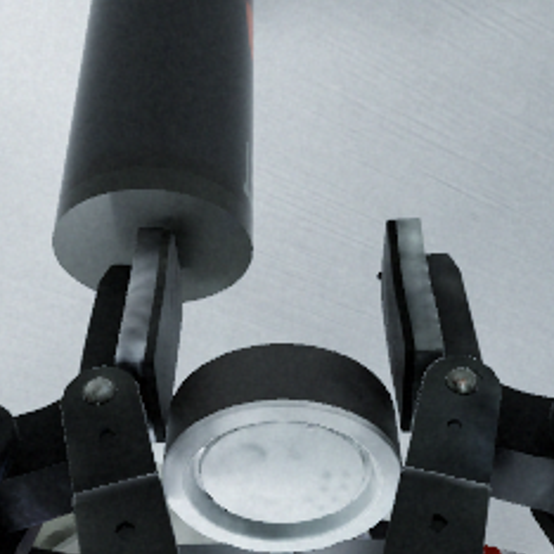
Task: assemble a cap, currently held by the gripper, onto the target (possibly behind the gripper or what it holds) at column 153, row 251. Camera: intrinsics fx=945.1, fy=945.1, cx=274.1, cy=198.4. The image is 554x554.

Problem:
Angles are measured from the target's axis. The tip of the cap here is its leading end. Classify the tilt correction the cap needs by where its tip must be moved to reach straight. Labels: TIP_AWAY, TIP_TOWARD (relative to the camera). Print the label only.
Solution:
TIP_TOWARD
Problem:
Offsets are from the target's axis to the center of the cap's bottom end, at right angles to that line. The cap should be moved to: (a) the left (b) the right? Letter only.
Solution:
a
